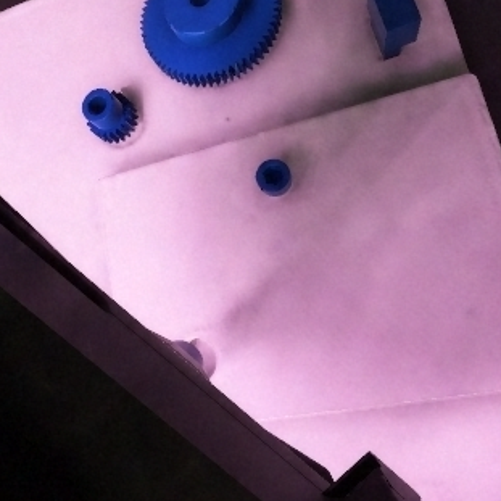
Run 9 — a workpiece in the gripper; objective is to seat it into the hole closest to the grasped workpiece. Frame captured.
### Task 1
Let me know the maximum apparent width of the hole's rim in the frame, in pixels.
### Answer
46 px

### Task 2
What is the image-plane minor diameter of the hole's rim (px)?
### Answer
42 px

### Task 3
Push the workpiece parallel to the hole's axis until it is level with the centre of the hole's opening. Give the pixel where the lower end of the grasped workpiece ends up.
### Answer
(202, 357)

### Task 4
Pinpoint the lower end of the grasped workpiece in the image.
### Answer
(180, 363)

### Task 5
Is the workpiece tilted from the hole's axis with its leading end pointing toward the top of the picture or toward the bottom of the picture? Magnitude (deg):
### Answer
Unclear from this view: probably between 36.0° up and 3.0° up. I'd look again from closer, or from another side.

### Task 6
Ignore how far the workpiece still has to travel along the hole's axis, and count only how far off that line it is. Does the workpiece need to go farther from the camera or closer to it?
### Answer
Farther from the camera, by 3.2 mm.

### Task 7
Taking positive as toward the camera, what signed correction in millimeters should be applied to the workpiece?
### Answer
-3.2 mm

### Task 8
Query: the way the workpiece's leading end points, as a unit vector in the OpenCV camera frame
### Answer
[0.20, 0.00, 0.98]

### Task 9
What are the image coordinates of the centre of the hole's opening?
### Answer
(194, 360)

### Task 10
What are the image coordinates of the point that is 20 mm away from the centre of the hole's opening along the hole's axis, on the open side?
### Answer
(178, 364)

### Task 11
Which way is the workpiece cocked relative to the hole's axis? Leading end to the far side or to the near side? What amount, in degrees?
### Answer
Hard to tell from this view: probably between 8.0° to the near side and 24.0° to the far side. A closer look or another angle would help.
